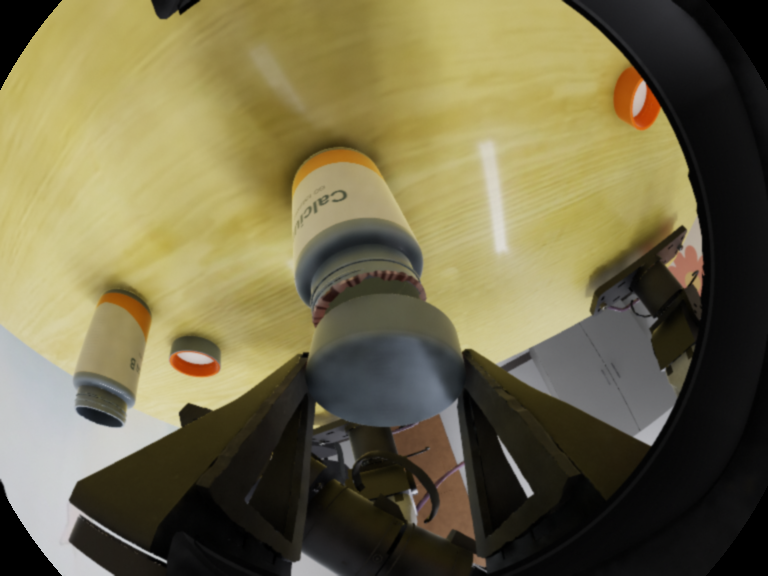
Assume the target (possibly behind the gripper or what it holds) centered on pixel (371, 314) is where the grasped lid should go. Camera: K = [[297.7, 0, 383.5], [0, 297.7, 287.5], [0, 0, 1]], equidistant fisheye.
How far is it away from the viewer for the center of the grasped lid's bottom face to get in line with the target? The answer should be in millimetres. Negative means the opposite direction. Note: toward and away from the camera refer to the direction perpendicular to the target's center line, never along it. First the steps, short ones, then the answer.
Leading end at (385, 352), target at (371, 314)
Gap along the axis ≈ 11.3 mm
Pushed straight on, it lands at (377, 326)
Its miss has a component of 12.6 px away from the viewer
Scale that way ≈ 1.6 px/mm
Offset = 12.6 / 1.6 = 7.9 mm
Answer: -7.9
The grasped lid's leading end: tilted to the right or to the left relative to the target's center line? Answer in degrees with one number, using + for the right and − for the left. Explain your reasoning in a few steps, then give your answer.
Leading end at (385, 352)
10 mm back along its center line: (385, 375)
If it were straight, that would be at (392, 377)
The difference has a component of 6.2 px to the left
At about 3.09 px/mm, that's 6.2 / 3.09 = 2.0 mm
Its tail end leans asin(2.0 / 10) = 12° that way, so its leading end points to the right
Answer: 12
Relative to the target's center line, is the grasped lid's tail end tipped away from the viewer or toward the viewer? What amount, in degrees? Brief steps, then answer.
If it were straight, the grasped lid would be seen about 62° from end-on
It's seen about 47° from end-on
Its tail end leans 62 - 47 = 15° toward the viewer, so its leading end points away from the viewer
Answer: toward, 15°
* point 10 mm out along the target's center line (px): (378, 338)
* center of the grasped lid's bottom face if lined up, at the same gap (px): (379, 342)
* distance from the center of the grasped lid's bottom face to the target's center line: 7.9 mm
